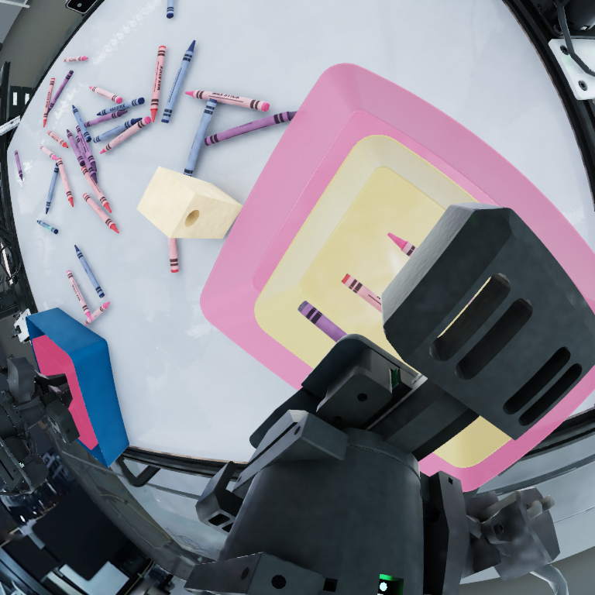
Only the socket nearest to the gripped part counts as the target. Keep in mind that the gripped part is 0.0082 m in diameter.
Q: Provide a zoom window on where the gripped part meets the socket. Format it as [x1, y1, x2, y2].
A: [150, 120, 390, 360]
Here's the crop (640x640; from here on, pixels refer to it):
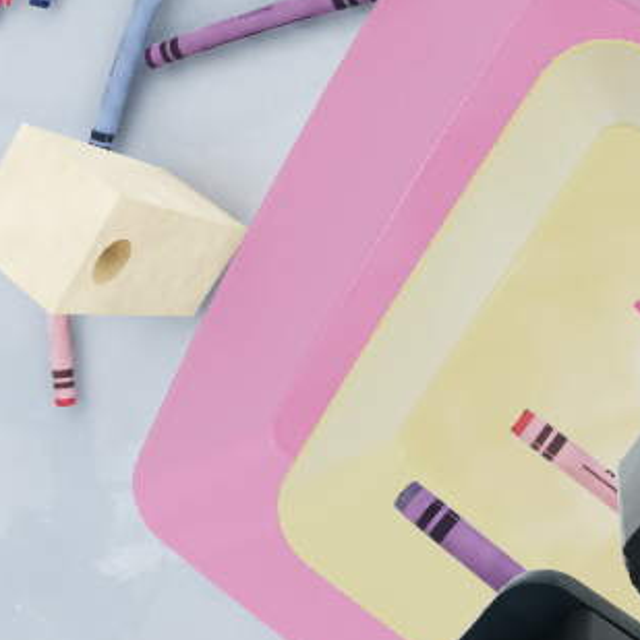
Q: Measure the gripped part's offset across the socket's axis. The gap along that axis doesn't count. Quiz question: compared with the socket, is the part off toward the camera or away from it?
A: Away from it
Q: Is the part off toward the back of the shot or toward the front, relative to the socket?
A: Toward the back
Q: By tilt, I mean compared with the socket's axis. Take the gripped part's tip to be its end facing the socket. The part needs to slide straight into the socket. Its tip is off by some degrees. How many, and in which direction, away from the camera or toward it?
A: 4.4 degrees, away from the camera.
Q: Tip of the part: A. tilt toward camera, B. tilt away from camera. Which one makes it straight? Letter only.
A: A
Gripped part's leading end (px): (403, 492)
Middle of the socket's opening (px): (112, 261)
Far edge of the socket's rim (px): (122, 269)
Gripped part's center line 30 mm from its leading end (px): (506, 576)
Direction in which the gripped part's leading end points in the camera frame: [-0.76, -0.63, 0.16]
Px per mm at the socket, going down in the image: 4.0
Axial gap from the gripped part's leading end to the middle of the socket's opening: 93 mm
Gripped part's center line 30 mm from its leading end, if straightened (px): (506, 574)
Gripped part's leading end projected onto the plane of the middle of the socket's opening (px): (117, 265)
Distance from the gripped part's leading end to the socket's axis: 3 mm
